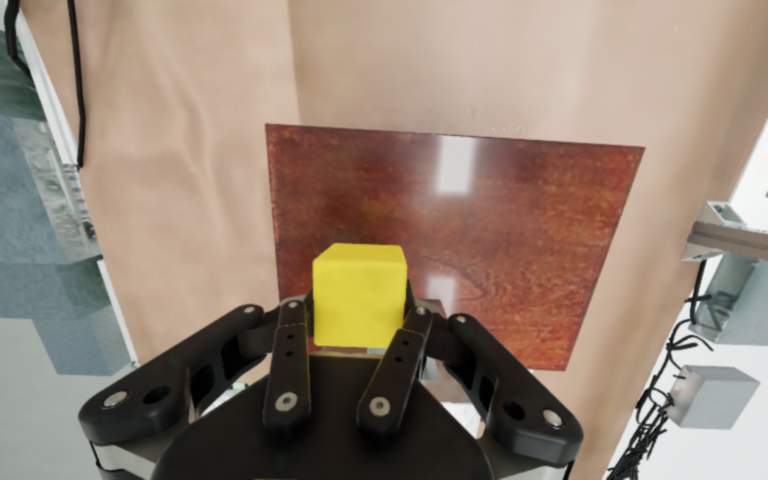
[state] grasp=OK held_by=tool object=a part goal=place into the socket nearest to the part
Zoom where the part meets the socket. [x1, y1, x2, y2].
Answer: [210, 150, 540, 480]
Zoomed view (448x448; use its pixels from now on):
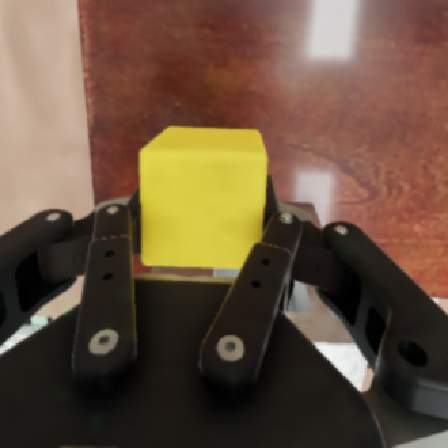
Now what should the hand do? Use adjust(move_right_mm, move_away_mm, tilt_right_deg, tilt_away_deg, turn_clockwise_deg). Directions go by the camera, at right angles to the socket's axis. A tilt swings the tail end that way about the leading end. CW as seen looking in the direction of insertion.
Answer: adjust(28.1, 19.4, 0, -8, 0)
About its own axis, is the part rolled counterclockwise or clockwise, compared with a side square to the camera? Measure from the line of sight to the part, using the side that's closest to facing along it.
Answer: Clockwise
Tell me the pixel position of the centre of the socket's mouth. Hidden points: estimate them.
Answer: [258, 272]
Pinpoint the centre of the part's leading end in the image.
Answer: [206, 238]
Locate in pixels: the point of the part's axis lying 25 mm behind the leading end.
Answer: [207, 189]
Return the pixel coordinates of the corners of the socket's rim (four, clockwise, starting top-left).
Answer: [217, 241], [295, 244], [312, 312], [209, 308]
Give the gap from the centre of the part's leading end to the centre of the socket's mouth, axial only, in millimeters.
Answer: 36.0
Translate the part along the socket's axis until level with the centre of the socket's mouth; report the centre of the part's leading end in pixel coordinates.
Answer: [205, 297]
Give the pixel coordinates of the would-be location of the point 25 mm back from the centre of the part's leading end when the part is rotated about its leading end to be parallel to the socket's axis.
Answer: [207, 192]
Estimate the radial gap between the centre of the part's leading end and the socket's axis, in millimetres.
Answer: 34.1
